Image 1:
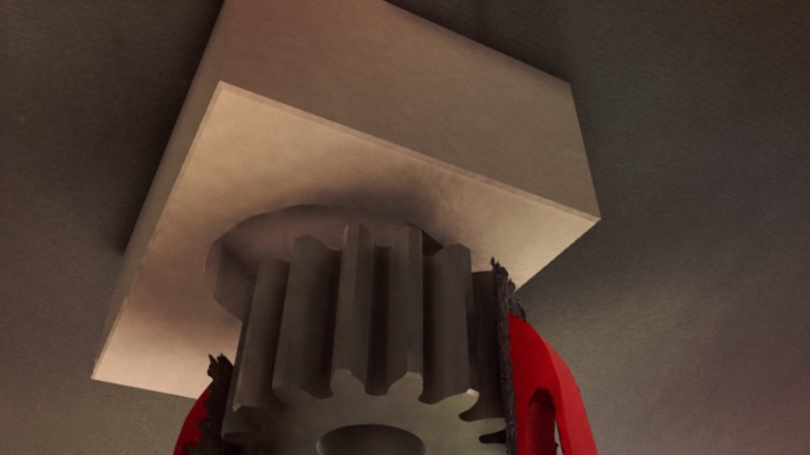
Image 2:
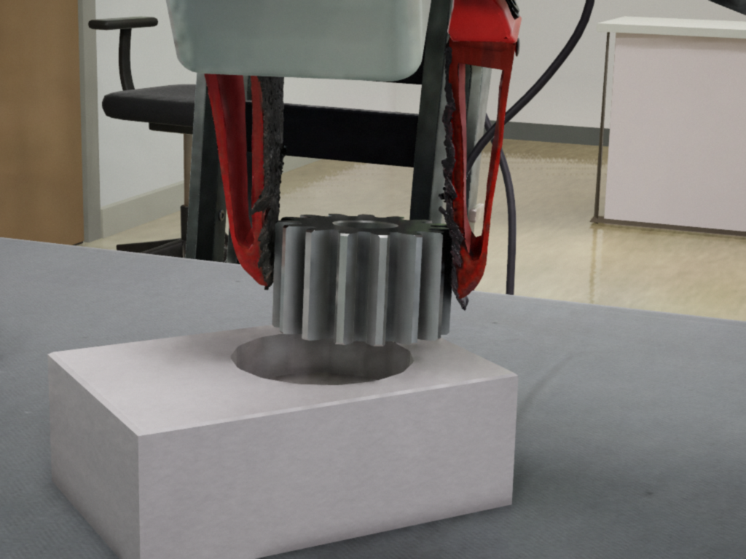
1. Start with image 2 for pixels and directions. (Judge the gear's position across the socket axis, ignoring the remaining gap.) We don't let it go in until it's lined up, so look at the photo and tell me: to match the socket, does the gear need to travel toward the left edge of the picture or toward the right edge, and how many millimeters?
Toward the left edge, 9.1 mm

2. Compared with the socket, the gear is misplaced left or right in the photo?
Right

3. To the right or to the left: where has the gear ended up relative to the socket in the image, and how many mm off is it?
To the right, 9.1 mm

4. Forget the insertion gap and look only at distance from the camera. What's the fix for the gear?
Move it away from the camera.

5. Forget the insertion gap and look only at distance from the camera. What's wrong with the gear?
Too close to the camera.

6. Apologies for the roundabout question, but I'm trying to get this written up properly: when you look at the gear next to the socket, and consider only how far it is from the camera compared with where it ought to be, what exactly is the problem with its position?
It's too close to the camera

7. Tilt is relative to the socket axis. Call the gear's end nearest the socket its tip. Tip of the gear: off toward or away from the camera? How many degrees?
Toward, 5°

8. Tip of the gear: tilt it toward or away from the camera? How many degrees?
Away, 5°
